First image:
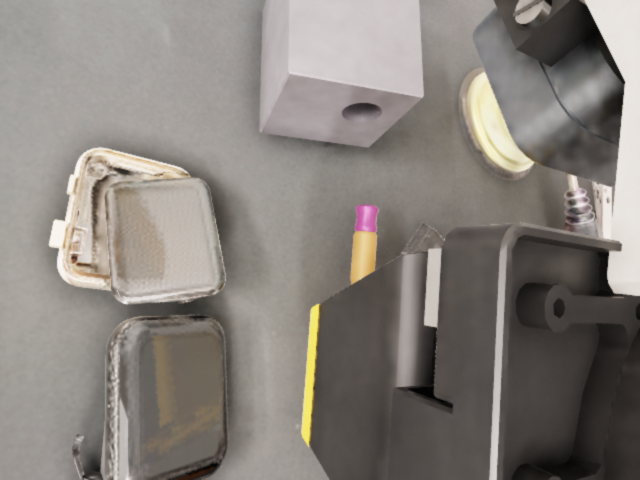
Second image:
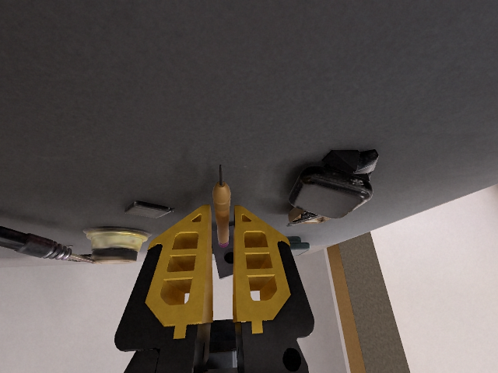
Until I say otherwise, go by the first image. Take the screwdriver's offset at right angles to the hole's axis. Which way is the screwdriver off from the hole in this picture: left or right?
right
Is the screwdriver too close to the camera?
No.
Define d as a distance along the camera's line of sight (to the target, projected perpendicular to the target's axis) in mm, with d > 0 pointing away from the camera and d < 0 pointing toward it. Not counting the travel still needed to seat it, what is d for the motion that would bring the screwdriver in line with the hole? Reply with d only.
-9.2
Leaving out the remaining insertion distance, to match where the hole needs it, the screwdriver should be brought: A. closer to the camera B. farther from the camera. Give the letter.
A
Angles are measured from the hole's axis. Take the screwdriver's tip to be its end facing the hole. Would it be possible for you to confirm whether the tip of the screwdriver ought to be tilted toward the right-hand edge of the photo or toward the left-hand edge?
It ought to be tilted toward the left-hand edge.
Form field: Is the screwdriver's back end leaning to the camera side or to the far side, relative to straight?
The back end leans 7° to the far side.
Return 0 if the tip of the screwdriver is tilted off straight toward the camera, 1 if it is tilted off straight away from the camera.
0
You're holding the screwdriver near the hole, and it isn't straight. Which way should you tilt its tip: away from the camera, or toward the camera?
away
